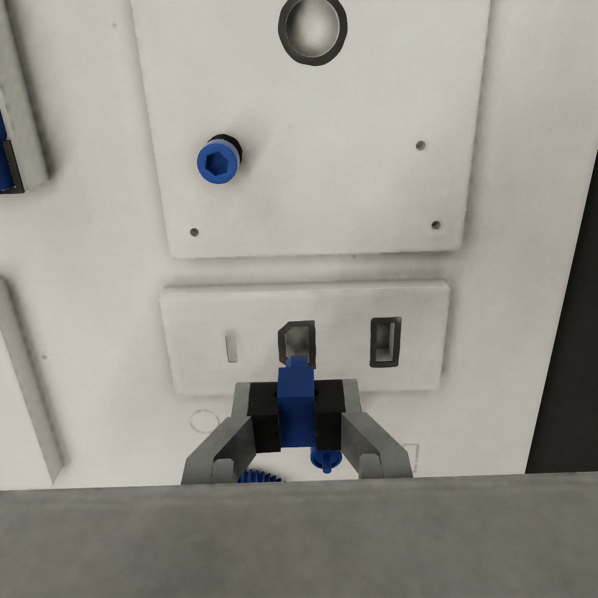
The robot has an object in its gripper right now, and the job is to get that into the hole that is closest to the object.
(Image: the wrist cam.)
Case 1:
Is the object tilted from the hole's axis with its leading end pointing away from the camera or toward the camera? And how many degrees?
1° toward
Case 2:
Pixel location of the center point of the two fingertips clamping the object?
x=297, y=391
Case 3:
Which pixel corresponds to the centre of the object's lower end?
x=297, y=374
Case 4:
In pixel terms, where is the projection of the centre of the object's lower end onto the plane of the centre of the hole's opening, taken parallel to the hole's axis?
x=297, y=338
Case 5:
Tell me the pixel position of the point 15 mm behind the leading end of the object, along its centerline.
x=297, y=400
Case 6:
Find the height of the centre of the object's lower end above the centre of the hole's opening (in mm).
25.4
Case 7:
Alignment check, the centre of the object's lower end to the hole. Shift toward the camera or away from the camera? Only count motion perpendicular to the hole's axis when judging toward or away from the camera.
away
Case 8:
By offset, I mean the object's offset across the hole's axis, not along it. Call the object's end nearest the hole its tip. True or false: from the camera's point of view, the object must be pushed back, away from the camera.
True
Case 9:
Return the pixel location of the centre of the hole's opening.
x=297, y=345
